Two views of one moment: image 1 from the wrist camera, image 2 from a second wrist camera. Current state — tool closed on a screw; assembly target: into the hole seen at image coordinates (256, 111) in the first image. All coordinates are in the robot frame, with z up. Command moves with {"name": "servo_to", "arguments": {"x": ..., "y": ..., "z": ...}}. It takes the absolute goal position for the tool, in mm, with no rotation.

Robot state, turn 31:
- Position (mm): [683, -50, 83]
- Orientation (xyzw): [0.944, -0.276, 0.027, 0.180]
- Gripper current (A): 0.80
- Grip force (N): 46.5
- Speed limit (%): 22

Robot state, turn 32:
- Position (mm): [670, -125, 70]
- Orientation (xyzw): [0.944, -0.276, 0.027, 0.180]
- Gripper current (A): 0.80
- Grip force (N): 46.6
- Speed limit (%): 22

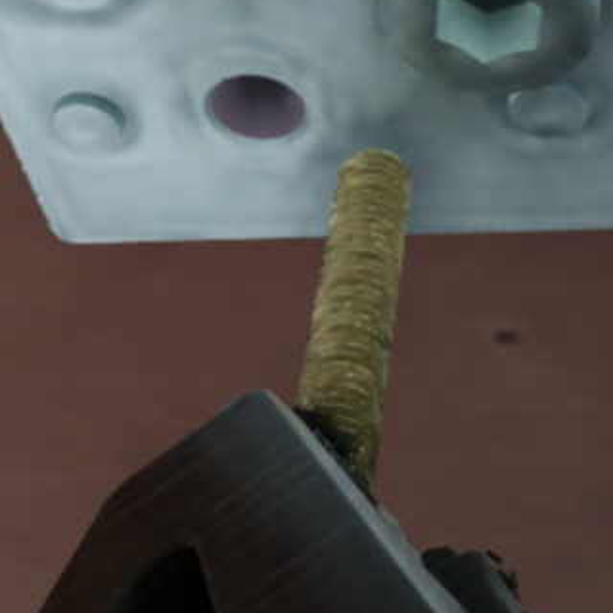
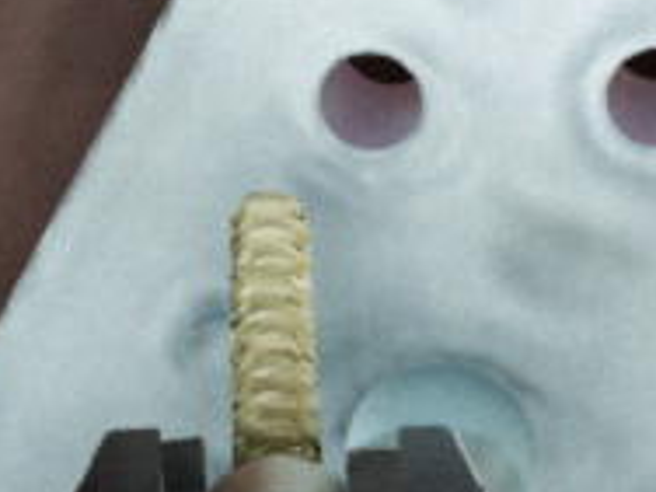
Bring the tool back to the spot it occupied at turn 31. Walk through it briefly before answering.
Now at [670, -125, 70]
Move by [13, 75, 13]
x: 670 + 13 = 683
y: -125 + 75 = -50
z: 70 + 13 = 83
Answer: {"name": "servo_to", "arguments": {"x": 683, "y": -50, "z": 83}}
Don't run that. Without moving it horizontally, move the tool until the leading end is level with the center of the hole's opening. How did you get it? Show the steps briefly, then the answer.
Now at [670, -125, 70]
Move by [0, 0, -4]
x: 670 + 0 = 670
y: -125 + 0 = -125
z: 70 - 4 = 66
Answer: {"name": "servo_to", "arguments": {"x": 670, "y": -125, "z": 66}}
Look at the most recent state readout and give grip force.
46.6 N
